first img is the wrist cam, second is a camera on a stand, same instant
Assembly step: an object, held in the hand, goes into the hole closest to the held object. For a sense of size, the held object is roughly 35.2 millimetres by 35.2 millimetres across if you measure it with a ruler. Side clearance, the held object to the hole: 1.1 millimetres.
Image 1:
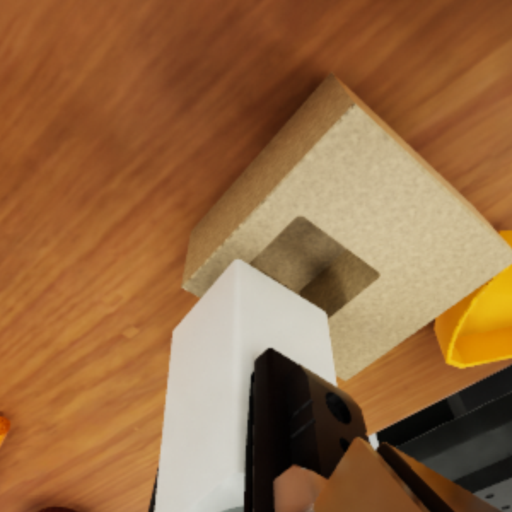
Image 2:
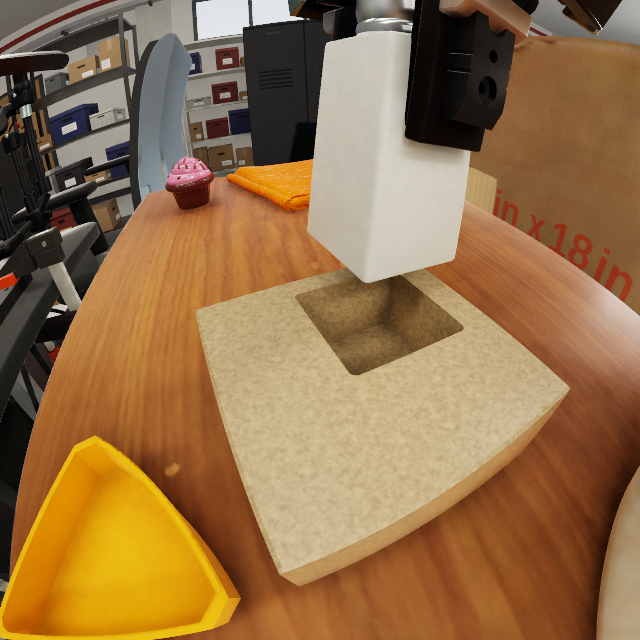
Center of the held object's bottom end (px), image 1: (249, 321)
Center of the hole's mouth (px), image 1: (302, 282)
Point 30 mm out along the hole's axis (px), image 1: (315, 352)
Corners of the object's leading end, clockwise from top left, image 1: (236, 255), (328, 311), (259, 376), (171, 331)
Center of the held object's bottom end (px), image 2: (379, 245)
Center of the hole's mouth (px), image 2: (377, 311)
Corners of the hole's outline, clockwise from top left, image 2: (293, 295), (392, 268), (466, 328), (352, 377)
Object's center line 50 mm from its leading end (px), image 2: (397, 82)
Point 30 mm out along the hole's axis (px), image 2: (384, 211)
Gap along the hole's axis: 12.1 mm
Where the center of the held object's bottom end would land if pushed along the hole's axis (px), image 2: (377, 277)
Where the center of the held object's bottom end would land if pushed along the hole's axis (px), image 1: (248, 295)
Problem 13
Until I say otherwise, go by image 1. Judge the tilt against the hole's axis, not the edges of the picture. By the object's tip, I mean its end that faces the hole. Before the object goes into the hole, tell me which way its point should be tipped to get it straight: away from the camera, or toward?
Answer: Toward
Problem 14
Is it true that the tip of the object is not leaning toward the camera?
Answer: Yes
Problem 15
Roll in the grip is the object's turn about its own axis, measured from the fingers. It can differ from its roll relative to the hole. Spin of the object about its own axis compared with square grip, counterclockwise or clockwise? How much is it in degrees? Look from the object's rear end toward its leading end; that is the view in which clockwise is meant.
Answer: Counterclockwise, 1°
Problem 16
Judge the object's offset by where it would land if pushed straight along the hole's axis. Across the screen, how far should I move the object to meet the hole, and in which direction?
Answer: 18.4 mm to the right
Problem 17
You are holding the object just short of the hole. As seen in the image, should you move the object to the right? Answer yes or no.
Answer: Yes
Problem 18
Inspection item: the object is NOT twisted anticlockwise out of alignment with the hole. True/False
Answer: False
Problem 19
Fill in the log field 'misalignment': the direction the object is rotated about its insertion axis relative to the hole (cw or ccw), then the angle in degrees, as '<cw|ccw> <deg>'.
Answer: ccw 2
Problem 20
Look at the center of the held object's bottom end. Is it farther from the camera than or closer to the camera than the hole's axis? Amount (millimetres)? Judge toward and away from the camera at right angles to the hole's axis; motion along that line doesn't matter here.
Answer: Farther, 3.6 mm
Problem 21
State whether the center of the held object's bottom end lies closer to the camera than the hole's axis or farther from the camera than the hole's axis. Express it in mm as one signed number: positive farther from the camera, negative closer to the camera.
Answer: +3.6
